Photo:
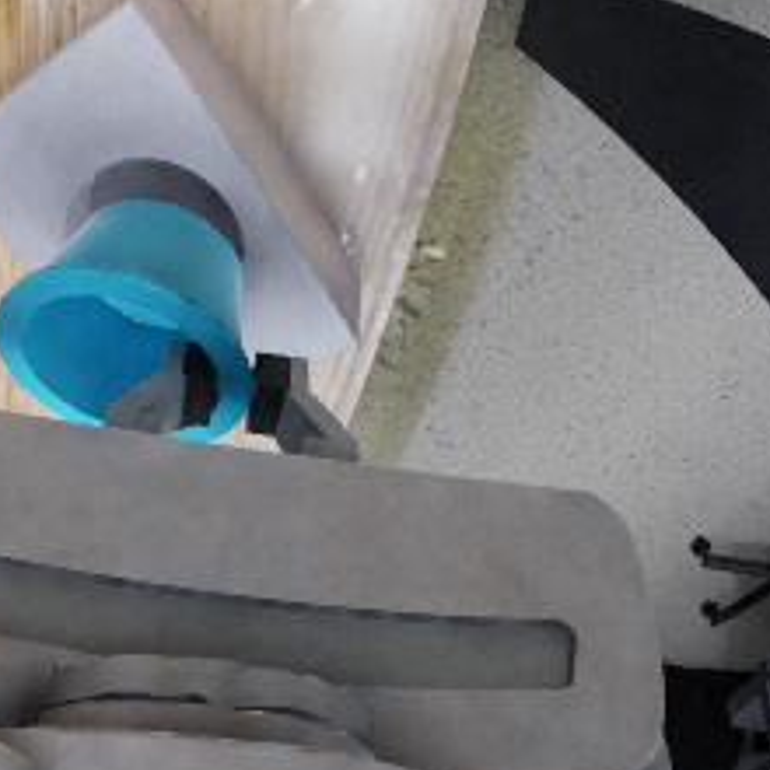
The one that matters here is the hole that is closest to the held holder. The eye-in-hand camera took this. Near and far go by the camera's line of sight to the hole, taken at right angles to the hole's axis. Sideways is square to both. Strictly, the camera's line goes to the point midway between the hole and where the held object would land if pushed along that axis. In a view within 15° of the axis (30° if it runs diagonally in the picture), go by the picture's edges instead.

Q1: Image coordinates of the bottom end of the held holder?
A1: (157, 268)
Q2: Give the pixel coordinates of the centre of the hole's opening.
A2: (151, 246)
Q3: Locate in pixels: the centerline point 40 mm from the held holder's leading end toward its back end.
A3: (119, 364)
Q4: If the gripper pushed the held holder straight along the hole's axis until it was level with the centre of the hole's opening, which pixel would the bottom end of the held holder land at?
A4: (173, 240)
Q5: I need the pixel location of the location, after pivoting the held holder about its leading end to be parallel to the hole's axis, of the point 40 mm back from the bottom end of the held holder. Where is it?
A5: (118, 340)
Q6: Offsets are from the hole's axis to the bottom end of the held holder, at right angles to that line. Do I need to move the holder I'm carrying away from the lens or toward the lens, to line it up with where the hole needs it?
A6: I need to move it away from the lens.
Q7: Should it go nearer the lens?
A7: No
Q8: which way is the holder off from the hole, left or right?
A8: right
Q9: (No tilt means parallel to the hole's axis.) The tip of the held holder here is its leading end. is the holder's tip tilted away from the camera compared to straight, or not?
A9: no
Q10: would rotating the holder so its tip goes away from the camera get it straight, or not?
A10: yes
